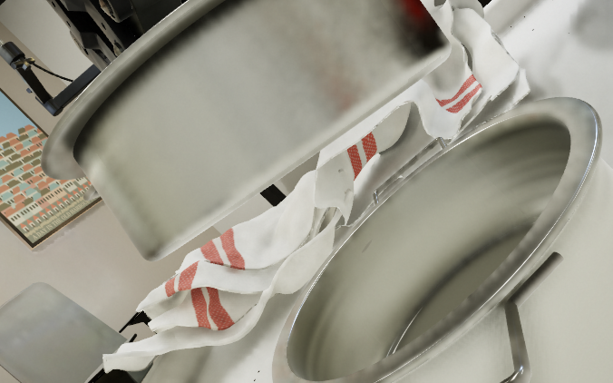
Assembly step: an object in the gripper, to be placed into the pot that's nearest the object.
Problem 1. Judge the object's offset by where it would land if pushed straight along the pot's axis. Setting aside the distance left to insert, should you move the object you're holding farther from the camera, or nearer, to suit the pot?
Farther
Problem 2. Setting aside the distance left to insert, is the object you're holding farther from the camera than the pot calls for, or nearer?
Nearer
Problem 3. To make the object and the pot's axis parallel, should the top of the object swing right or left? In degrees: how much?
Left, 10 degrees
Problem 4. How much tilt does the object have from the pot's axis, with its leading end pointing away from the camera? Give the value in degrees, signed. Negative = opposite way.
-4
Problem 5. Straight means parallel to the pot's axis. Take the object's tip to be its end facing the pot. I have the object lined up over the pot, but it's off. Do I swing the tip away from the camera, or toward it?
Away from the camera.
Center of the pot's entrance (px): [408, 236]
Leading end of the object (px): [299, 161]
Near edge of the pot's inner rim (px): [472, 291]
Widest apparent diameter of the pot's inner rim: 368 px
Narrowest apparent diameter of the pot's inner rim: 125 px
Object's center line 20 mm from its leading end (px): [251, 93]
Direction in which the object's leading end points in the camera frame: [0.57, 0.82, -0.02]
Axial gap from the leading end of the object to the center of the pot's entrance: 33.0 mm
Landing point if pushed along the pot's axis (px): [395, 256]
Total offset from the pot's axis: 7.3 mm
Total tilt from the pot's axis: 11 degrees
